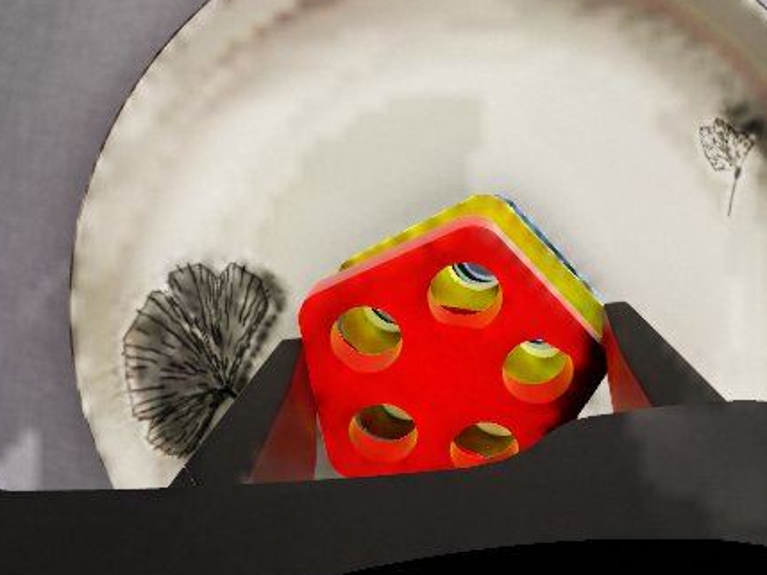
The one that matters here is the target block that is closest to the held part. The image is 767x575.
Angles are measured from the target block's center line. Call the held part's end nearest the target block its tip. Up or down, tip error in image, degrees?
Up 13°
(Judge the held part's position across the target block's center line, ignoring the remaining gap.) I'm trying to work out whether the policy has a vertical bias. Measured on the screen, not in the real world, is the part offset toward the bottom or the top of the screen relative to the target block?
Bottom
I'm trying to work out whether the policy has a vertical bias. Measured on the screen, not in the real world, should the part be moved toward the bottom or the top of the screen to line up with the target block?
Top
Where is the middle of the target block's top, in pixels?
(465, 337)
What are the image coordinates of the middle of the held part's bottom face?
(447, 362)
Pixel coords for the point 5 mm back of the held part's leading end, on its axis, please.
(447, 374)
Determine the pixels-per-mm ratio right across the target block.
5.1
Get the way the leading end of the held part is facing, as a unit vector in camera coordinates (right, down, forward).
[0.06, -0.34, 0.94]
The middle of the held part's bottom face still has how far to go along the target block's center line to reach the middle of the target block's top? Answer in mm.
Can't tell exactly from nearly end-on: probably 9 to 25 mm. A look from the side would settle it.
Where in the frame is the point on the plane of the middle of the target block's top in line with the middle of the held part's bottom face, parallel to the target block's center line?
(450, 349)
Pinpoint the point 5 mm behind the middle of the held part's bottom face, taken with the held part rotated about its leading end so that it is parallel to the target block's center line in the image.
(446, 369)
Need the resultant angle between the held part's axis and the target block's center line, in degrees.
13
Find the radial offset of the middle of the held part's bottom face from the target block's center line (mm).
3.8
